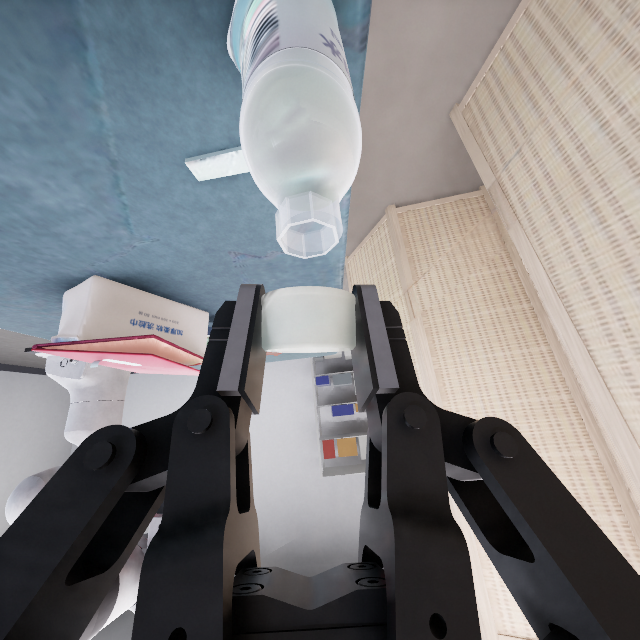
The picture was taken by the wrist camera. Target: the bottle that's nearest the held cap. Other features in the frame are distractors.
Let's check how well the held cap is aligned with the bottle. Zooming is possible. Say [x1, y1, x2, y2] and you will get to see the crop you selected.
[180, 110, 460, 390]
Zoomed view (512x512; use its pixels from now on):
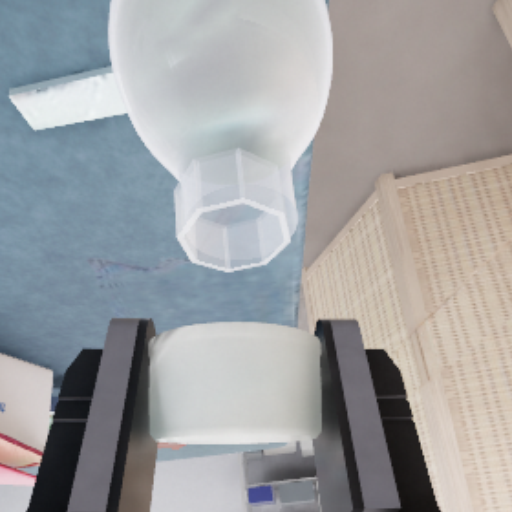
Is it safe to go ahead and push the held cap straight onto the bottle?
No. Swing the held cap's back end 5° to the right and 9° toward the viewer, pivoting on its leading end. Move the held cap 2.2 mm to the right and 9.3 mm away from the viewer. Then guide it straight on.
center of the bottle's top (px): (235, 239)
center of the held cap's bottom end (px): (235, 348)
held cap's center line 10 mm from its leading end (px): (235, 401)
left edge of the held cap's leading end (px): (150, 349)
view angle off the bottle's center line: 53°
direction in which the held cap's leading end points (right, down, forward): [-0.02, -0.98, 0.18]
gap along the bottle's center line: 31.2 mm
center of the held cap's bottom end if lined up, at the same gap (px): (248, 365)
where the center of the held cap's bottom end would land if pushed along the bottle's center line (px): (222, 212)
